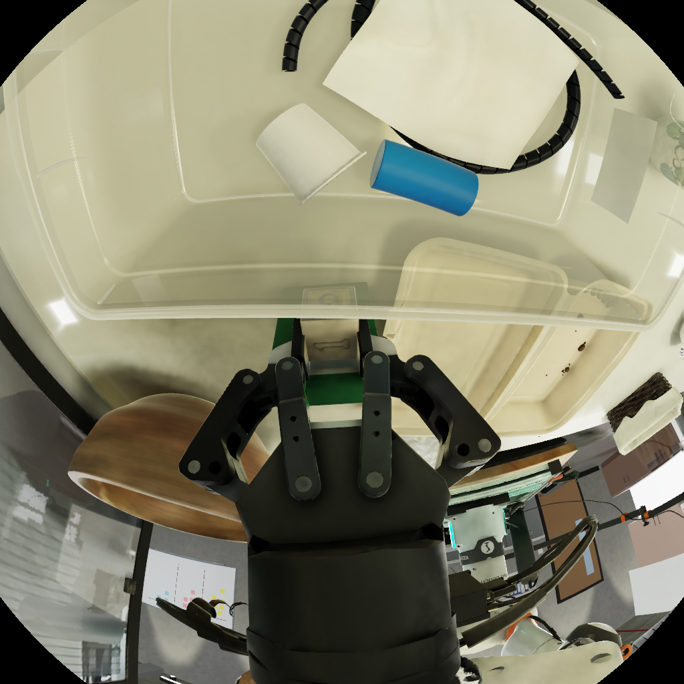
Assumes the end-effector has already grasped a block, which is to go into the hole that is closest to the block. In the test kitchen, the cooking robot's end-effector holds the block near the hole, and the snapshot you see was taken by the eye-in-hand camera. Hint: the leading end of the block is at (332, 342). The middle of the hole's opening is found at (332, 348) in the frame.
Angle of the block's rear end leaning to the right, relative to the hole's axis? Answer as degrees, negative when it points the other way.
0
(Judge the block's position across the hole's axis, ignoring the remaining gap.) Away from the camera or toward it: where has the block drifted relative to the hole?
Away from it
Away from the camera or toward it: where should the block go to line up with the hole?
Toward it
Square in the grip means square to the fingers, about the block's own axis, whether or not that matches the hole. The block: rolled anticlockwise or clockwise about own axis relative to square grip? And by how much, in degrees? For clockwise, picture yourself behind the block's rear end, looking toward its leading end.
1 degree clockwise
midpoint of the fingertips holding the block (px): (330, 316)
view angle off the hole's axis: 45 degrees
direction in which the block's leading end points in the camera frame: [0.04, 0.71, 0.70]
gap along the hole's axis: 3 mm
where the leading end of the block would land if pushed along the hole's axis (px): (332, 345)
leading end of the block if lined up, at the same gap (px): (332, 344)
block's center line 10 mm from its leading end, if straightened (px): (331, 329)
